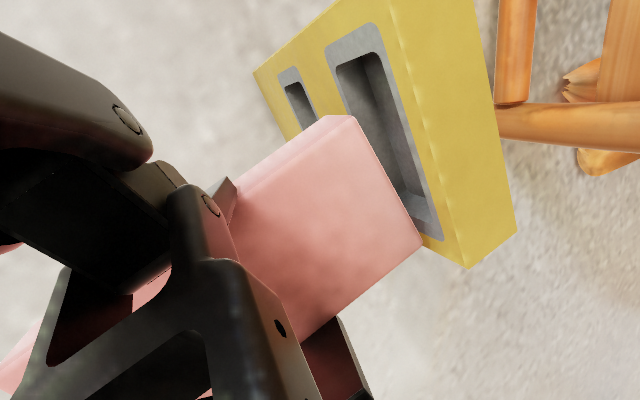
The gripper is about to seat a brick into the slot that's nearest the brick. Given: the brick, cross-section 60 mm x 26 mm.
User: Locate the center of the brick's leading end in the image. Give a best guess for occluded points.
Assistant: (377, 178)

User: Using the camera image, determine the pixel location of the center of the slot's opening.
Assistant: (383, 145)

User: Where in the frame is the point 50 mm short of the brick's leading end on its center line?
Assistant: (274, 257)

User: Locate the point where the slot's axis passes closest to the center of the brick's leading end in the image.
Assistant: (370, 153)

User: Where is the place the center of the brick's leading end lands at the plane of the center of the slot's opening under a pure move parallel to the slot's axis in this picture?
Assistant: (389, 171)

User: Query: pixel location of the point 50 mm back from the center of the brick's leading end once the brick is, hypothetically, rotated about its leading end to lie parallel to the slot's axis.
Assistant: (266, 248)

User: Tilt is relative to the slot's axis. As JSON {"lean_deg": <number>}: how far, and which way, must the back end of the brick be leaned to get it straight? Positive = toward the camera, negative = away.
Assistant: {"lean_deg": 8}

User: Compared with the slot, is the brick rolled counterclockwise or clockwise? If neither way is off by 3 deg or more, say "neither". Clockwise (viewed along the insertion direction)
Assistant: neither

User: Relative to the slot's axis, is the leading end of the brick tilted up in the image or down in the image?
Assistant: Up

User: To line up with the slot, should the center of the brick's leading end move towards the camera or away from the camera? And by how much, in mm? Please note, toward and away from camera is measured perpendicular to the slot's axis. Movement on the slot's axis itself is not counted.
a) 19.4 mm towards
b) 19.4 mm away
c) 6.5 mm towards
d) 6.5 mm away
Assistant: c

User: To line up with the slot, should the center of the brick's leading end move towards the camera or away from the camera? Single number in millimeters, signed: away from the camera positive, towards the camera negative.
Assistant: -6.5
